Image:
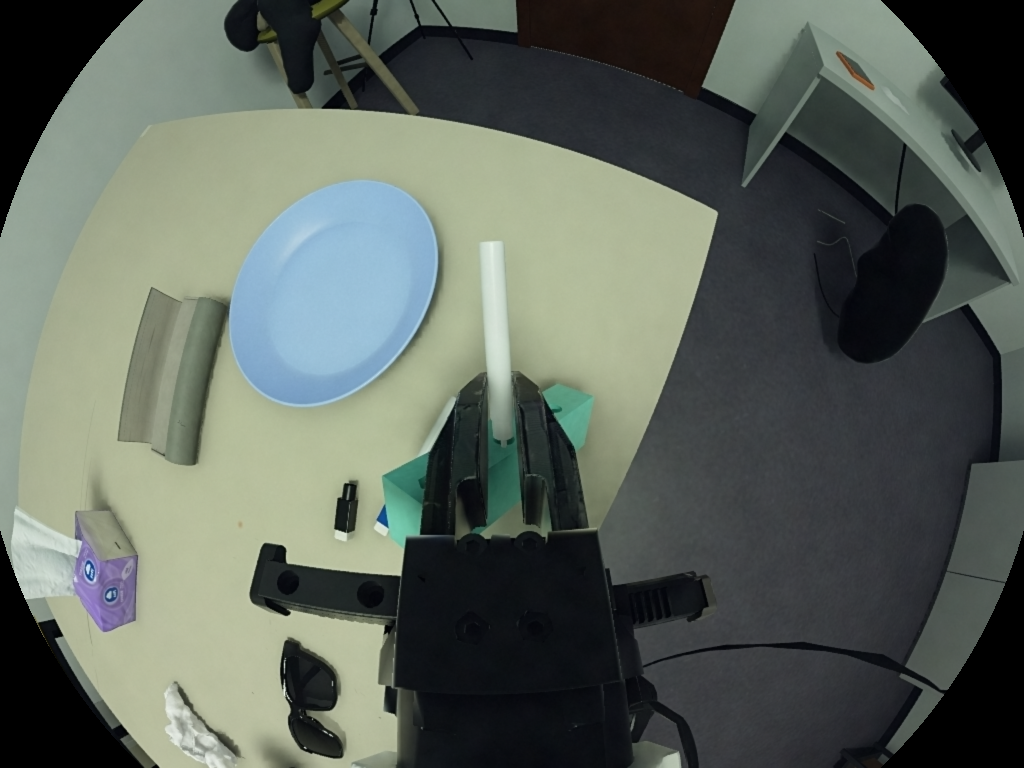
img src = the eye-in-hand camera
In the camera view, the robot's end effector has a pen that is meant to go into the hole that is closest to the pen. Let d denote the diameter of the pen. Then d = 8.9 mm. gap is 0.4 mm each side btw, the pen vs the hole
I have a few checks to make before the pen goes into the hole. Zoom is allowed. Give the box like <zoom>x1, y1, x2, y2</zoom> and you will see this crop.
<zoom>430, 340, 570, 480</zoom>
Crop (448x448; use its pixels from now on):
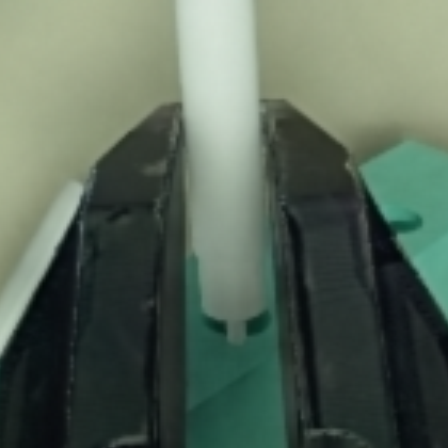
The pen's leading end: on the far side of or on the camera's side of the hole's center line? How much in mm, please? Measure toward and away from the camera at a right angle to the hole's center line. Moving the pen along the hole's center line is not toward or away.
Camera's side, 9.2 mm
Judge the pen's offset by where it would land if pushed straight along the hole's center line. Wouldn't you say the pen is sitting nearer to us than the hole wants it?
Yes
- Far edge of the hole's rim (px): (236, 298)
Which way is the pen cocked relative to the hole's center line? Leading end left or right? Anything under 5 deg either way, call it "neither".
Right
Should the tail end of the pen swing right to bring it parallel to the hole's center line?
Yes
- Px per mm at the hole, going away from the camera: 3.9
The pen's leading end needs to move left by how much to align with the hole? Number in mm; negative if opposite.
0.6
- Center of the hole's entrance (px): (235, 316)
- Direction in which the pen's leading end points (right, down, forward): [0.05, 0.93, 0.38]
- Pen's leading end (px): (237, 343)
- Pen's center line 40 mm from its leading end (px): (217, 35)
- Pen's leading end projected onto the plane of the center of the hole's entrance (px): (236, 354)
